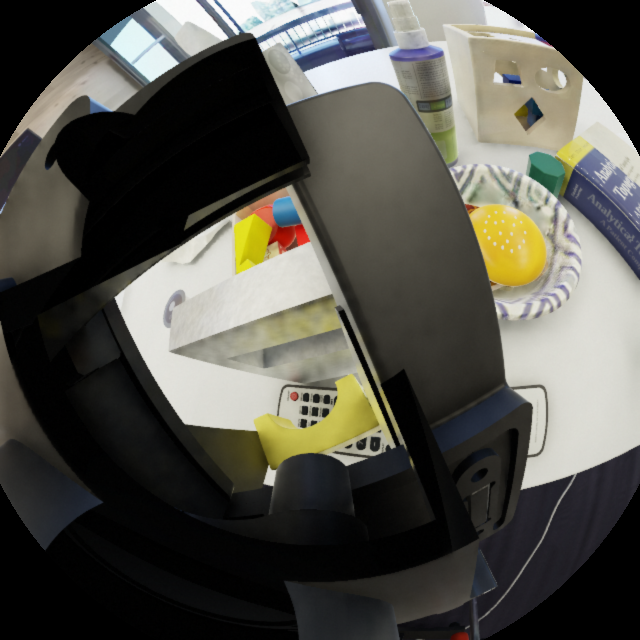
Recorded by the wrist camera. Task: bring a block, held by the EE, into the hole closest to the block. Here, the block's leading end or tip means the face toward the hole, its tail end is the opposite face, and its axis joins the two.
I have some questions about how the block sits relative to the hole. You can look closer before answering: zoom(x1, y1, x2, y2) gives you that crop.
zoom(150, 250, 430, 530)
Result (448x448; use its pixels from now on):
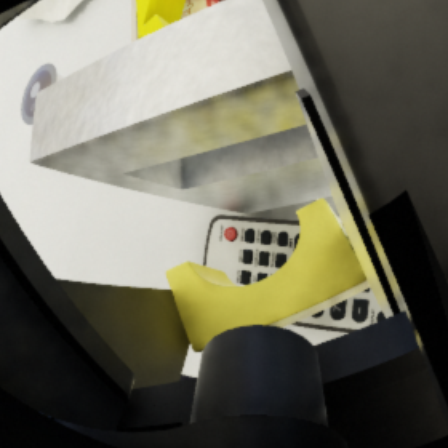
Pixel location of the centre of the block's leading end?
[255, 244]
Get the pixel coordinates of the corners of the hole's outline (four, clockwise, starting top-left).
[121, 173], [308, 122], [342, 151], [182, 189]
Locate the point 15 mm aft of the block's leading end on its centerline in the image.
[270, 283]
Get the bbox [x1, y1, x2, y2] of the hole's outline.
[121, 122, 342, 189]
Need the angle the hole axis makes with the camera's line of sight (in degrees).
74 degrees
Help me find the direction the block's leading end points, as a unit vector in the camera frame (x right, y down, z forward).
[-0.36, -0.75, 0.56]
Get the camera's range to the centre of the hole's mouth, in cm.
12.1 cm
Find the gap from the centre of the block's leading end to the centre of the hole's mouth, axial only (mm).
23.1 mm
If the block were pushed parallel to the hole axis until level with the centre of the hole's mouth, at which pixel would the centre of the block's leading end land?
[247, 180]
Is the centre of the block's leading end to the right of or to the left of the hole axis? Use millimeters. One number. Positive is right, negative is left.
4.8
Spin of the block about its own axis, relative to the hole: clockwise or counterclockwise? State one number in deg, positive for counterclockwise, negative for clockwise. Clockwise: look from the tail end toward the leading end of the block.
-8
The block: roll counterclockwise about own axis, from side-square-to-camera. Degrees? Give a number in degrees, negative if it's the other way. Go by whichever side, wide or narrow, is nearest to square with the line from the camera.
15
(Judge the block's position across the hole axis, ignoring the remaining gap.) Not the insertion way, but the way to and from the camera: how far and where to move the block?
24.1 mm closer to the camera
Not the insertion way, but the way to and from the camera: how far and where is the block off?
24.1 mm too far from the camera
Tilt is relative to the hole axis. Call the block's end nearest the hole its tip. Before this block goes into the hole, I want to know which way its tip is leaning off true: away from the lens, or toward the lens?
Away from the lens
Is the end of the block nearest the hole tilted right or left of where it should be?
left
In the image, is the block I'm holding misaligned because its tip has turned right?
No
